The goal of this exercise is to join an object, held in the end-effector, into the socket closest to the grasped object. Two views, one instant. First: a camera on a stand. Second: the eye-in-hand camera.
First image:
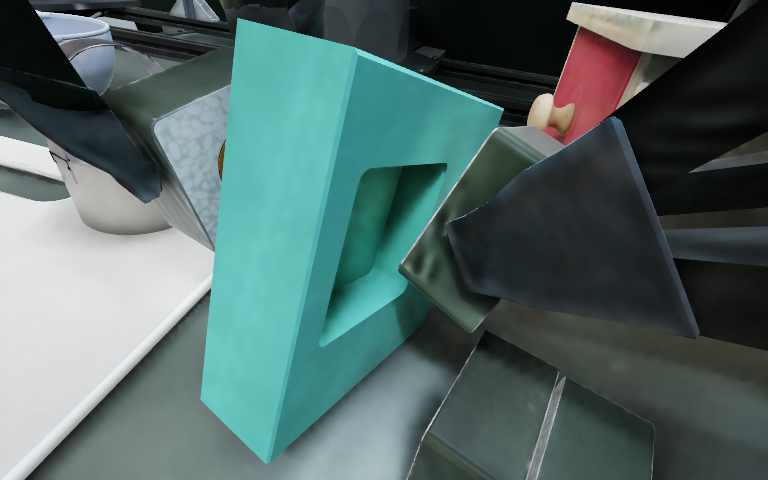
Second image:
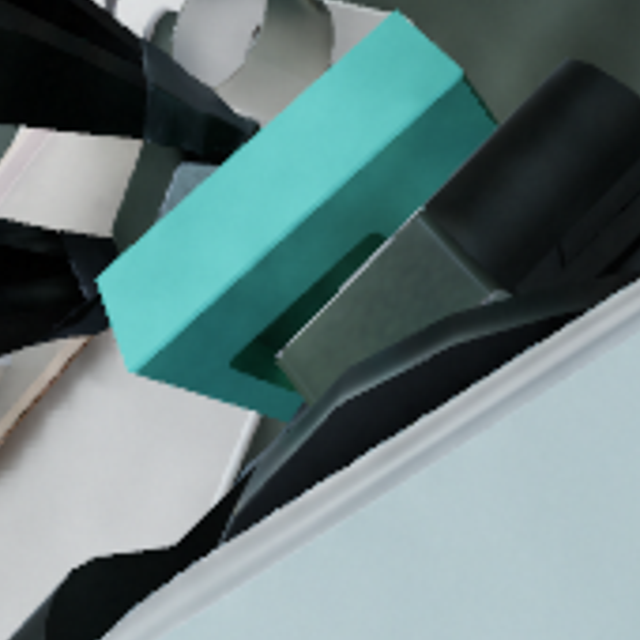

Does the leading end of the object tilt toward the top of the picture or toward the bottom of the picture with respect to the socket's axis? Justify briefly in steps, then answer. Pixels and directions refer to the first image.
Leading end at (463, 193)
10 mm back along its center line: (498, 217)
If it were straight, that would be at (502, 208)
The difference has a component of 9.5 px toward the bottom of the picture
At about 4.39 px/mm, that's 9.5 / 4.39 = 2.2 mm
Its rear end leans asin(2.2 / 10) = 13° that way, so its leading end points toward the top of the picture
Answer: Up

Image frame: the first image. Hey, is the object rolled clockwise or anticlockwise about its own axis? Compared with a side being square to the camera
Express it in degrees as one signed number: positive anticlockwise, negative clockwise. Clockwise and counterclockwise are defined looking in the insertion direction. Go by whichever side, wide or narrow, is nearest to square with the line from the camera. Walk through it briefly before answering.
Across its leading end, its midline runs from (426, 249) to (510, 123)
Square to the camera, that would run from (418, 253) to (513, 126)
So it's rolled about 18° anticlockwise
Answer: 18

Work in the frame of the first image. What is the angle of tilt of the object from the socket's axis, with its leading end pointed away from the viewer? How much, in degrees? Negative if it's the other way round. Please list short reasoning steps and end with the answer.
Leading end at (463, 193)
10 mm back along its center line: (498, 217)
If it were straight, that would be at (502, 208)
The difference has a component of 1.1 px away from the viewer
At about 0.86 px/mm, that's 1.1 / 0.86 = 1.3 mm
Its rear end leans asin(1.3 / 10) = 7° that way, so its leading end points toward the viewer
Answer: -7

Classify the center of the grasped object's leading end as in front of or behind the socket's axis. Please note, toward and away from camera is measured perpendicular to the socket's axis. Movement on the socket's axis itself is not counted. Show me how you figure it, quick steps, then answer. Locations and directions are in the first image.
The first image: leading end at (463, 193), socket at (390, 247)
The second image: leading end at (380, 288), socket at (350, 325)
Let g be the gap along the axis, d the offset away from the first image's camera, and s the offset downward in the first image
s ≈ -18.8 mm
In the first image it looks 9.8 mm out along the axis: 0.92 g + 0.39 d + 0.05 s = 9.8
In the second image it looks 8.7 mm across the axis (right is positive): 1.0 d - 0.05 s = 8.7
Solving: g = 8.4 mm, d = 7.8 mm
Answer: Behind

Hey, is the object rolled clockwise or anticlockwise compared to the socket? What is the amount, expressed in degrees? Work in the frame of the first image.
Anticlockwise, 3°
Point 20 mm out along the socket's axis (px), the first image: (466, 286)
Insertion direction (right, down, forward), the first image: [-0.81, -0.41, 0.41]
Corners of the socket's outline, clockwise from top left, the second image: (223, 365), (374, 228), (453, 293), (330, 406)
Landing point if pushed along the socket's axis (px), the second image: (360, 259)
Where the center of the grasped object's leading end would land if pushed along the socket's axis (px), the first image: (433, 181)

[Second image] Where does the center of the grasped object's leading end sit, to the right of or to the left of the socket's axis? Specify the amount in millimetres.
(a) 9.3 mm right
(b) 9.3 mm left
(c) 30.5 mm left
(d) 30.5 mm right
a

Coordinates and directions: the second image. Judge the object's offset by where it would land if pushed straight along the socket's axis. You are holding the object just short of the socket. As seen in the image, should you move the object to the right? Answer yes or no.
No
